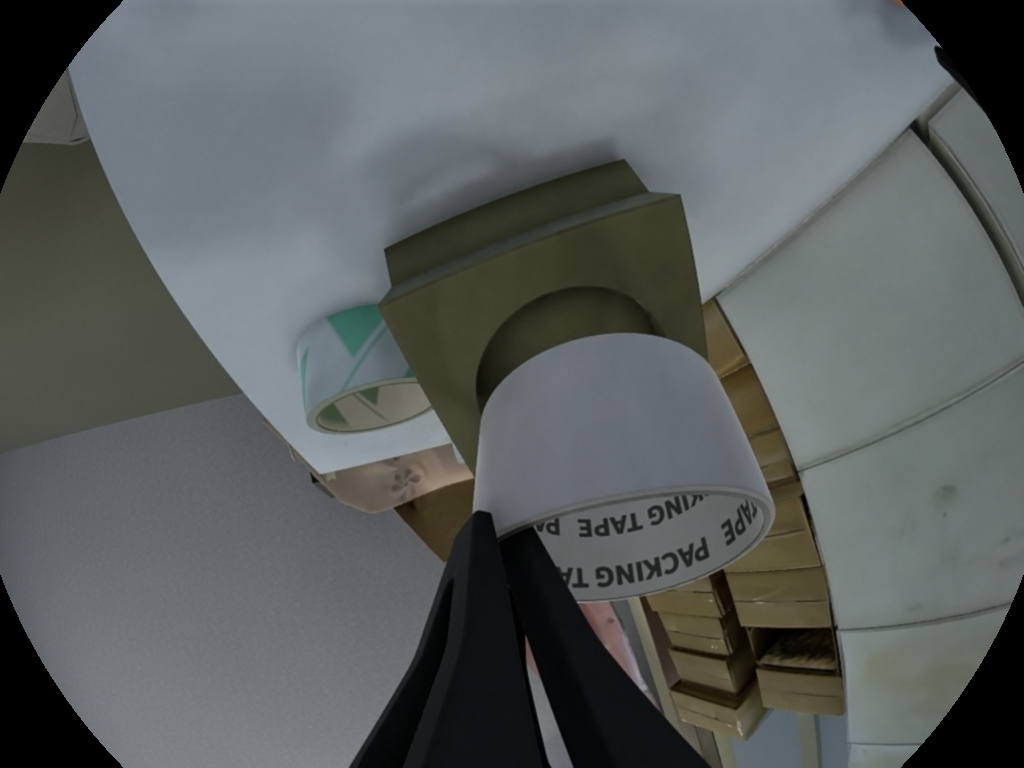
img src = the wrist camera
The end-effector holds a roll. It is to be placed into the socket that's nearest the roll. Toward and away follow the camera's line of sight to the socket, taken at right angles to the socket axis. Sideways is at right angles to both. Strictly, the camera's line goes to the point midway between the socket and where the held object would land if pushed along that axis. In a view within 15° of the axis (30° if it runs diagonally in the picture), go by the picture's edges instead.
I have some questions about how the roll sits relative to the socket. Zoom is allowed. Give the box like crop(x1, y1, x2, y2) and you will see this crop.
crop(340, 260, 820, 740)
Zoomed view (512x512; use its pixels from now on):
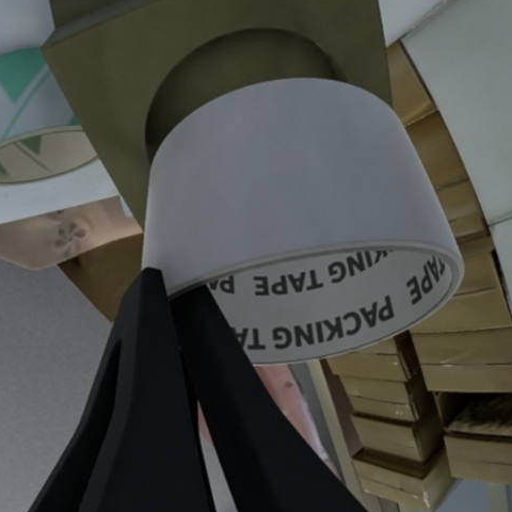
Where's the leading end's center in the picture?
[282, 185]
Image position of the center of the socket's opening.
[255, 135]
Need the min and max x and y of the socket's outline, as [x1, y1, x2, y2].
[145, 27, 352, 218]
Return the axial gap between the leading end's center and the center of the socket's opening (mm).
33.6
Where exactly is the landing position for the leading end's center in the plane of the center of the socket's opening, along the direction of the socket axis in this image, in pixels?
[256, 133]
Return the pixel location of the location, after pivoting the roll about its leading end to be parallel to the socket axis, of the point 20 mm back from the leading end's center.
[303, 227]
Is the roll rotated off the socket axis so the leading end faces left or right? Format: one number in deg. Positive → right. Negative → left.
13
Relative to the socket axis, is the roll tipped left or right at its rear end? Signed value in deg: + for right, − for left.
-13
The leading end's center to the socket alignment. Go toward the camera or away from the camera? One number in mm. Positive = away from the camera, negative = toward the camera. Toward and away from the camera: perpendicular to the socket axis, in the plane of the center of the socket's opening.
0.5
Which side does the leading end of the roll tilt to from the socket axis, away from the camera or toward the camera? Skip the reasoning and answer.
Toward
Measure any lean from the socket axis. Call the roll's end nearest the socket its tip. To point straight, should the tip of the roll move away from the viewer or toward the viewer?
away
